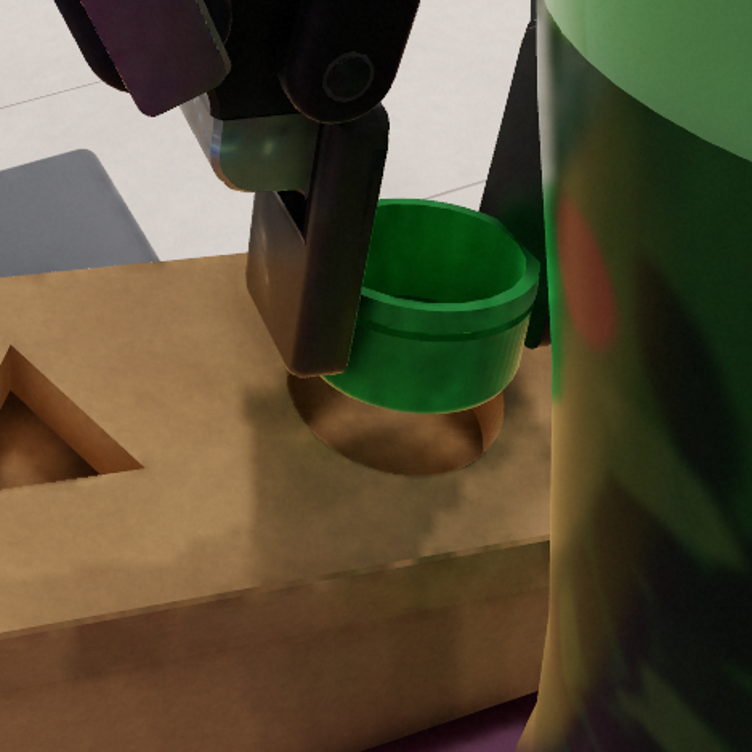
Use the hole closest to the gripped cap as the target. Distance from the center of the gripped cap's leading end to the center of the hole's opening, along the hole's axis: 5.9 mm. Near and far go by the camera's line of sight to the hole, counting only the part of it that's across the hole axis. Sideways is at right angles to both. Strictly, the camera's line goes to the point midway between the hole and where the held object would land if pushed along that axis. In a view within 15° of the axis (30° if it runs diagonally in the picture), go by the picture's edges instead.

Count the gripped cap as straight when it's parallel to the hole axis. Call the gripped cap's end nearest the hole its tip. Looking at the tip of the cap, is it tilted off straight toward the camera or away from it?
Toward
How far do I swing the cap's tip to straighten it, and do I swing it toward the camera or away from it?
13°, away from the camera
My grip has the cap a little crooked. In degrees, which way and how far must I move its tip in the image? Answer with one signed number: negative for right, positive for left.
10°
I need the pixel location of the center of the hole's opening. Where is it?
(395, 384)
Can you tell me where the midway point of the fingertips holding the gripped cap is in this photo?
(407, 318)
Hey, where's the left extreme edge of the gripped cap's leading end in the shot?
(306, 334)
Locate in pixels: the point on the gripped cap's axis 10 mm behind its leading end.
(417, 293)
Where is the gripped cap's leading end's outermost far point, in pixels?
(431, 306)
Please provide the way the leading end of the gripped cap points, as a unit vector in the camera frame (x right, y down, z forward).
[-0.04, 0.82, 0.56]
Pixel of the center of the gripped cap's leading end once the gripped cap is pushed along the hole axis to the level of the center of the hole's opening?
(396, 384)
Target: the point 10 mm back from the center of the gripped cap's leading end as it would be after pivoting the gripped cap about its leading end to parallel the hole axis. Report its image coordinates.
(426, 307)
